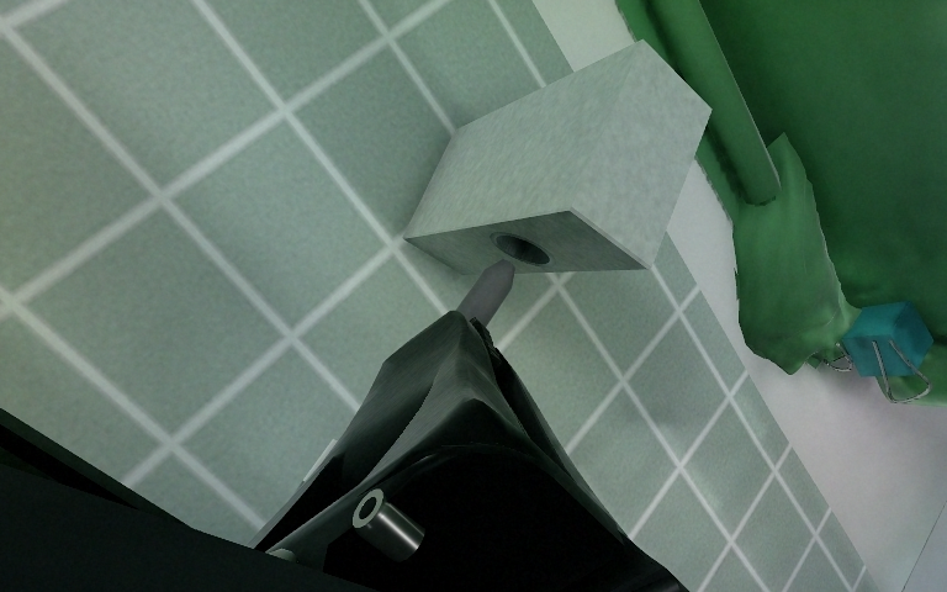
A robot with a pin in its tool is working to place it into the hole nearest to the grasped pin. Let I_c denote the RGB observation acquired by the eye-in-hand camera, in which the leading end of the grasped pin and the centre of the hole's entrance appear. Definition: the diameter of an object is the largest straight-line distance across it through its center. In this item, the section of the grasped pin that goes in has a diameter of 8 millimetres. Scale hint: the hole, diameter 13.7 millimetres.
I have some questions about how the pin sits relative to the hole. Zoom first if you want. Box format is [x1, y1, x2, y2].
[420, 170, 600, 350]
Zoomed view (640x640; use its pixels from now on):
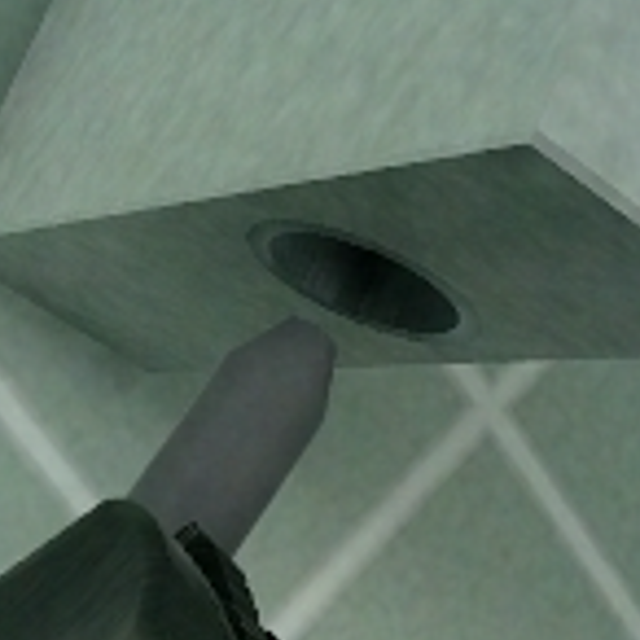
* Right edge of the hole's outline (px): (457, 325)
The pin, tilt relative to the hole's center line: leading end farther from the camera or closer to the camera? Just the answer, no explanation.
Farther
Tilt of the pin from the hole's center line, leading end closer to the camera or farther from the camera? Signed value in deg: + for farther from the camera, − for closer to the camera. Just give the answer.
11
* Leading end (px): (311, 335)
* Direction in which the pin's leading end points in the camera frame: [0.53, -0.76, 0.38]
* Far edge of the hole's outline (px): (350, 312)
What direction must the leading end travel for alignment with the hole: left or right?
Right
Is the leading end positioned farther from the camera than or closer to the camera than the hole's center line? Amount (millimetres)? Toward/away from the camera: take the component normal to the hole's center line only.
2 mm farther
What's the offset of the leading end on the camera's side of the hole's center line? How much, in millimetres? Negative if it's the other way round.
-2
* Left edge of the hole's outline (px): (269, 243)
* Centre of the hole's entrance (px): (363, 284)
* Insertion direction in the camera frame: [0.40, -0.89, 0.22]
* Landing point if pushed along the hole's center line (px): (335, 280)
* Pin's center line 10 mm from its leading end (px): (234, 447)
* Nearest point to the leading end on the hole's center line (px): (339, 339)
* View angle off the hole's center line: 72°
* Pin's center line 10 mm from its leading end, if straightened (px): (252, 467)
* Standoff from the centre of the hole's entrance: 4 mm
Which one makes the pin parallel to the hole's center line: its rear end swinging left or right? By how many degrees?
9° right
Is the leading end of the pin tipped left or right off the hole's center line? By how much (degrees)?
9° right
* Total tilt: 14°
